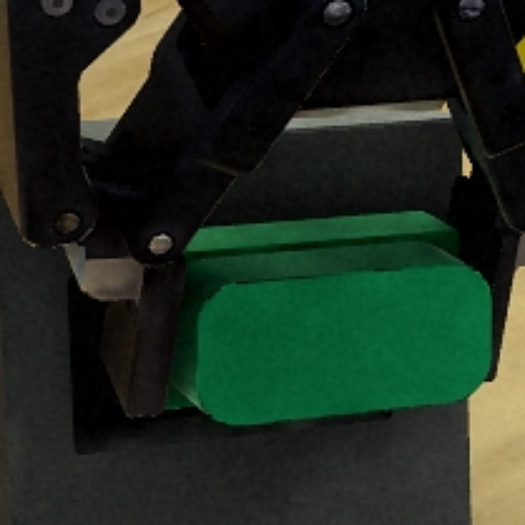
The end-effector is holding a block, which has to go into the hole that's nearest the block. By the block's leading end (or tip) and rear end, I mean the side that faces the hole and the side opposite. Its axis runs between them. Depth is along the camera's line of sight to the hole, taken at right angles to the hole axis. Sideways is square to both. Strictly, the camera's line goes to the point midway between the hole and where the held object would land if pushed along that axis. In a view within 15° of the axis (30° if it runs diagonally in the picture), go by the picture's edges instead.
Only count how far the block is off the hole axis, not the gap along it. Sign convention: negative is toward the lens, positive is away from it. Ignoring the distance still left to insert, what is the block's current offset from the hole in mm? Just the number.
2
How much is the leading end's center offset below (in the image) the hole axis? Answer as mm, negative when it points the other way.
-14
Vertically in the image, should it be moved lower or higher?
Lower
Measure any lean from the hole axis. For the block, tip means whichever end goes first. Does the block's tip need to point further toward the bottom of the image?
Yes
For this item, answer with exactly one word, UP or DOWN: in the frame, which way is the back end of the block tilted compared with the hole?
DOWN
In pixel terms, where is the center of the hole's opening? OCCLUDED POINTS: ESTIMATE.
(234, 349)
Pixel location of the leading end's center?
(279, 296)
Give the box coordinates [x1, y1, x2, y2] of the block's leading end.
[126, 210, 425, 386]
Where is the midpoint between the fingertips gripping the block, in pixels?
(295, 385)
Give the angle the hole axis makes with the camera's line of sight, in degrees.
22 degrees
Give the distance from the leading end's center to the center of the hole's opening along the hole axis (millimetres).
4 mm
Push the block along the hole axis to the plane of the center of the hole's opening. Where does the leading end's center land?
(273, 293)
